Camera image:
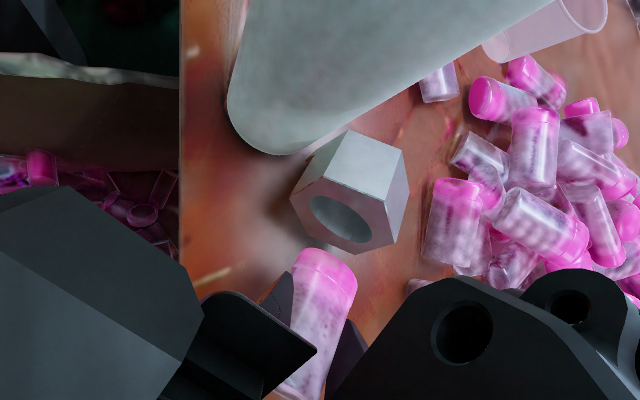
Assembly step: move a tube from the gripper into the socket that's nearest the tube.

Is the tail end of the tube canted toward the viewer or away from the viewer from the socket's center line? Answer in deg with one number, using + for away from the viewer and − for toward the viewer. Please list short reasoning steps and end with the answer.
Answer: If it were straight, the tube would be seen about 61° from end-on
It's seen about 58° from end-on
Its tail end leans 61 - 58 = 3° toward the viewer, so its leading end points away from the viewer
Answer: -3

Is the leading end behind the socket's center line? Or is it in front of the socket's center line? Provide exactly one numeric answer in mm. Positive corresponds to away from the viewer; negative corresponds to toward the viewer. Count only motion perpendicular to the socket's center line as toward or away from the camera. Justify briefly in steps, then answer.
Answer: Leading end at (331, 265), socket at (340, 220)
Gap along the axis ≈ 19.3 mm
Pushed straight in, it lands at (342, 237)
Its miss has a component of 14.8 px away from the viewer
Scale that way ≈ 1.03 px/mm
Offset = 14.8 / 1.03 = 14.4 mm
Answer: 14.4

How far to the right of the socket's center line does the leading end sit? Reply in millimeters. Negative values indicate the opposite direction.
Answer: 4.5
